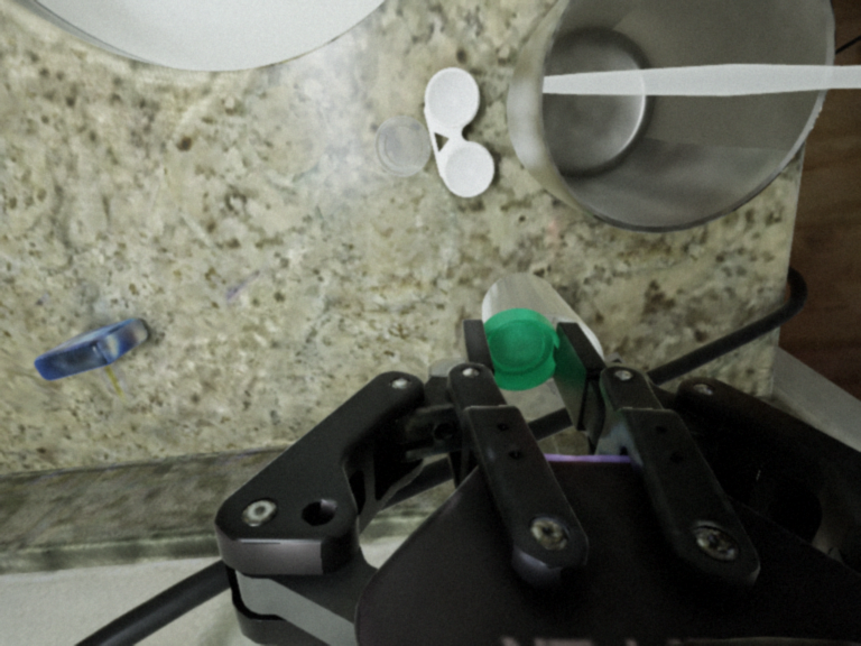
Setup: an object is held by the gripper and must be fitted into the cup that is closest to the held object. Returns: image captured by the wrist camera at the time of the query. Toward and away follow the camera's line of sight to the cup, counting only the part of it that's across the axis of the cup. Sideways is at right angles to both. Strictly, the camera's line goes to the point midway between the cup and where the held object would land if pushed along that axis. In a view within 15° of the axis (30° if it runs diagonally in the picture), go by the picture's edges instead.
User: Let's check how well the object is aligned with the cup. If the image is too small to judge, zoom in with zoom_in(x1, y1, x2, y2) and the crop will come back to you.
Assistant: zoom_in(310, 140, 710, 540)
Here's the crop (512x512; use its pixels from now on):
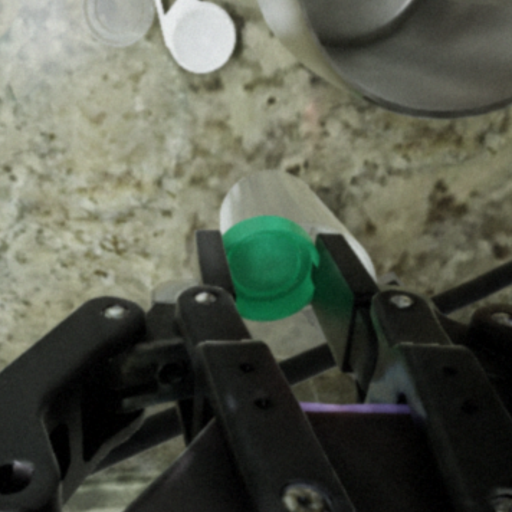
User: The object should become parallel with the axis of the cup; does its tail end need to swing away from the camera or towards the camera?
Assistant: Towards
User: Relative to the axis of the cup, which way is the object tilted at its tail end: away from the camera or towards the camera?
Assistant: Away
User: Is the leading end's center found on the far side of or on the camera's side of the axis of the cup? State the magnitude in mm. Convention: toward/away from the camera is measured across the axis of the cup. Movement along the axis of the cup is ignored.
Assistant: Camera's side, 28.0 mm
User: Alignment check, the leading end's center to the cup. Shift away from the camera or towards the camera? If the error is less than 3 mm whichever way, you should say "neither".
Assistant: Away
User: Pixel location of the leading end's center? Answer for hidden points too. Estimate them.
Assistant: (262, 260)
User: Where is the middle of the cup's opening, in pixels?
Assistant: (297, 294)
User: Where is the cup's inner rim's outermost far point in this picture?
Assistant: (317, 353)
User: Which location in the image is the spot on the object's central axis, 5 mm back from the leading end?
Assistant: (265, 269)
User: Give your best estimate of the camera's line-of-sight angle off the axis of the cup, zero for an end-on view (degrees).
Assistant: 30°
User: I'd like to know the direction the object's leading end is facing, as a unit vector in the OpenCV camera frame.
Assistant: [0.02, -0.47, 0.88]
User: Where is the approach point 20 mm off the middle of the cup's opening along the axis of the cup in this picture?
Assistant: (309, 325)
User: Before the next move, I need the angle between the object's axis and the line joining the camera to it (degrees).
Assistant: 32°
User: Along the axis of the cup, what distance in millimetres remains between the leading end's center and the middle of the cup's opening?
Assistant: 23.9 mm
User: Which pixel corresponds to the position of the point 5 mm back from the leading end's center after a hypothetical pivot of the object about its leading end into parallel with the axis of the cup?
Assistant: (265, 268)
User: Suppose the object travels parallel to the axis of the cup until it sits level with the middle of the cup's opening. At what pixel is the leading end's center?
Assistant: (253, 229)
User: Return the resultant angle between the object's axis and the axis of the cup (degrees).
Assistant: 6°
